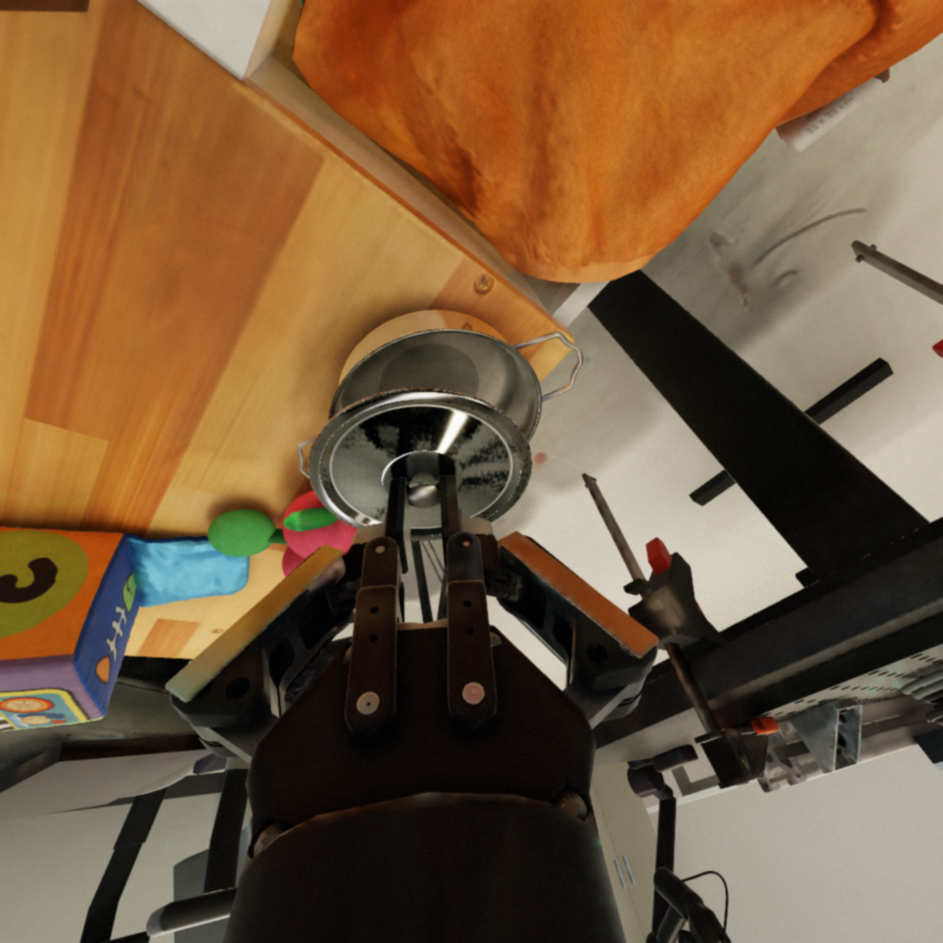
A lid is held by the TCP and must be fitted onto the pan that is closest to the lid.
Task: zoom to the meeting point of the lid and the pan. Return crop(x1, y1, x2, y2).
crop(240, 250, 650, 660)
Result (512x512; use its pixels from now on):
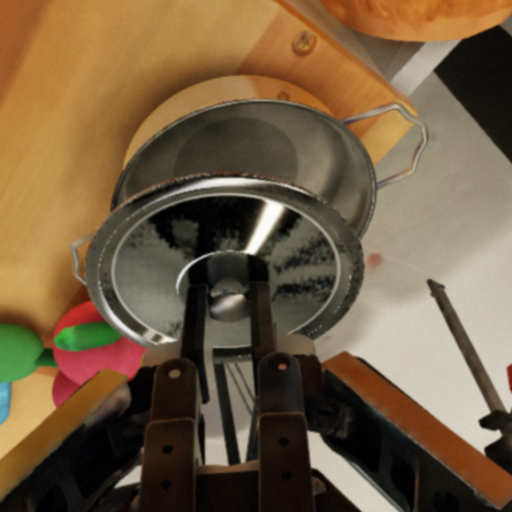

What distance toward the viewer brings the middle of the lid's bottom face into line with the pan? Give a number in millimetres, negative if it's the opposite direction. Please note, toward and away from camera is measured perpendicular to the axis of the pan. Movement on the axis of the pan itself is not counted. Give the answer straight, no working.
9.7

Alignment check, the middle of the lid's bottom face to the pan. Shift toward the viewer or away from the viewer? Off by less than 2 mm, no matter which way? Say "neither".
Toward

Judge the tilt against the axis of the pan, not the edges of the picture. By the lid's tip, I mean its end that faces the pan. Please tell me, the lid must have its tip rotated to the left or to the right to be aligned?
To the left.

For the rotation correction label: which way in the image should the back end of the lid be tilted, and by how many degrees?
Right, 7°

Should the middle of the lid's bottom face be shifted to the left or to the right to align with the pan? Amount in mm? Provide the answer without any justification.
Right, 12.5 mm

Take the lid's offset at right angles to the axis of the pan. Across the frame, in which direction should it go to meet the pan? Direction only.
right

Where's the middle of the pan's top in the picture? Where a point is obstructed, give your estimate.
(249, 220)

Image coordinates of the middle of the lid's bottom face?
(228, 280)

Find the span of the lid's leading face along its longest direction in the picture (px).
276 px

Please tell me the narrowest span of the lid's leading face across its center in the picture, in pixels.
188 px

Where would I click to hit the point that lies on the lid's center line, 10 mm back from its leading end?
(229, 301)

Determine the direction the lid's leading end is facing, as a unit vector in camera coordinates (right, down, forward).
[-0.09, -0.73, 0.68]

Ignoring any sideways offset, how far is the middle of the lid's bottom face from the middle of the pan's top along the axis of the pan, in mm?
18.2 mm

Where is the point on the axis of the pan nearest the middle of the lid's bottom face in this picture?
(258, 254)

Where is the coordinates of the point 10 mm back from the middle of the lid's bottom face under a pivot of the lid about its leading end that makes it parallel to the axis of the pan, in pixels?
(232, 300)

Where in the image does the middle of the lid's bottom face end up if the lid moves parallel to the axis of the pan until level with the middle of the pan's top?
(221, 246)
